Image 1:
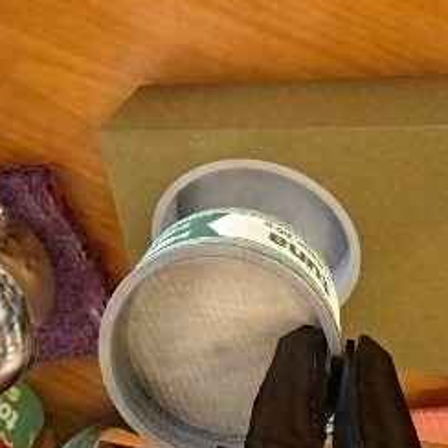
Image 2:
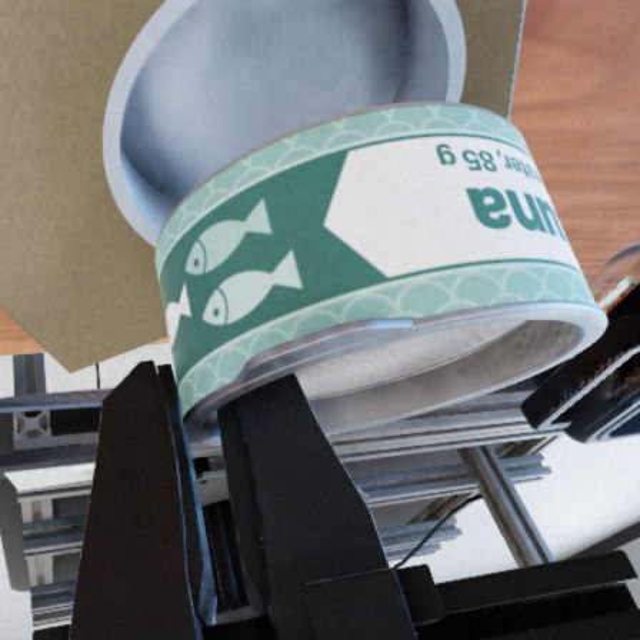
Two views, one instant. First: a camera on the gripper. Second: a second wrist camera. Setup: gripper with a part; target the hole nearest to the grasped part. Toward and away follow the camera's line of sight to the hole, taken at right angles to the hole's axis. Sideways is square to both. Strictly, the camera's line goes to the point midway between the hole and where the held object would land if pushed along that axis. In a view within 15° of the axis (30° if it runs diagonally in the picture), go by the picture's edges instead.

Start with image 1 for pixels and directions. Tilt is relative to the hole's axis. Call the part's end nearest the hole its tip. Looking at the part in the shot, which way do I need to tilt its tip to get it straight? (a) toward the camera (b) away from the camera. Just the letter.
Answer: a
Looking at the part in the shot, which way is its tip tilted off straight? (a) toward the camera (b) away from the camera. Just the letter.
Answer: b
